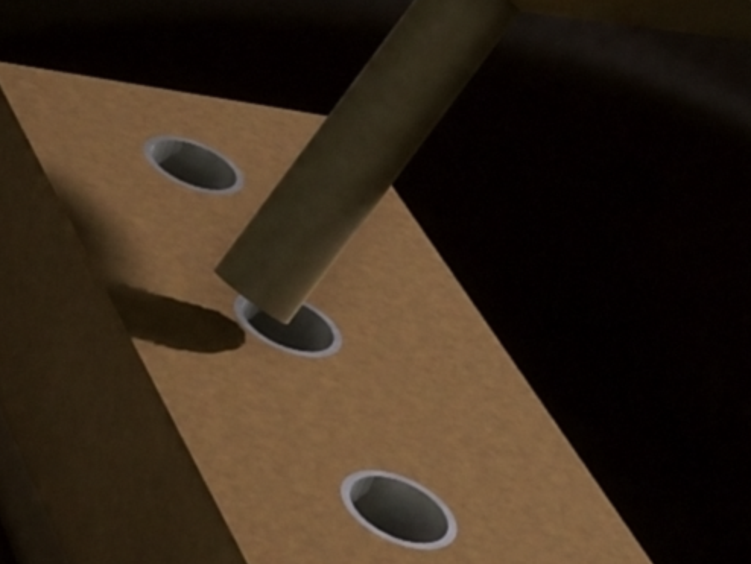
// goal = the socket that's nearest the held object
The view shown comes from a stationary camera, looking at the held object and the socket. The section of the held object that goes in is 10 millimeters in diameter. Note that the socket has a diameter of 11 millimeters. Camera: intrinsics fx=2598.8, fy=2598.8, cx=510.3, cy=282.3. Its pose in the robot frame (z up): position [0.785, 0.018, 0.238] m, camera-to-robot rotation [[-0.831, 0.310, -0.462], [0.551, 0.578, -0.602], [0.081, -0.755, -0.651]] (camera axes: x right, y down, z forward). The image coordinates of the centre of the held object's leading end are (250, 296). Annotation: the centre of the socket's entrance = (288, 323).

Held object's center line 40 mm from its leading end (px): (469, 2)
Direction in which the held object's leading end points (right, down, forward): [-0.60, 0.80, 0.03]
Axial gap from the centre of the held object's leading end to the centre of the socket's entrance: 4.8 mm
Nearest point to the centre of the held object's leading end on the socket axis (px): (303, 287)
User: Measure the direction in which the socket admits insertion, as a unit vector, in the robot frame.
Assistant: [0.38, 0.00, -0.92]
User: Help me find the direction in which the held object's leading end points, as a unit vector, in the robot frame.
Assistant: [0.73, 0.11, -0.67]
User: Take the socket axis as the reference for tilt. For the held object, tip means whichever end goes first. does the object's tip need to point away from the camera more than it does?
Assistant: yes
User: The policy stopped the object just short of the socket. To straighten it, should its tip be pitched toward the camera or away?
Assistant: Its tip should be pitched away from the camera.
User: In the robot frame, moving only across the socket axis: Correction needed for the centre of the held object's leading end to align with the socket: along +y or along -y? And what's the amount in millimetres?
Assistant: -y, 1.7 mm
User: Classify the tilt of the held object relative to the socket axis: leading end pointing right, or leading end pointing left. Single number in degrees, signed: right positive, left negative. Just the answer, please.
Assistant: -13
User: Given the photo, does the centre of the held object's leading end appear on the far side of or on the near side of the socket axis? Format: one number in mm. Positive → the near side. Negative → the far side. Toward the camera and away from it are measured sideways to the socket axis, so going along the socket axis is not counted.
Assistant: 7.0
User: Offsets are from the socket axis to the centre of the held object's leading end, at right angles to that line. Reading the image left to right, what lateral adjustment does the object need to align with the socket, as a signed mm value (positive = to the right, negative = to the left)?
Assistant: +4.9 mm
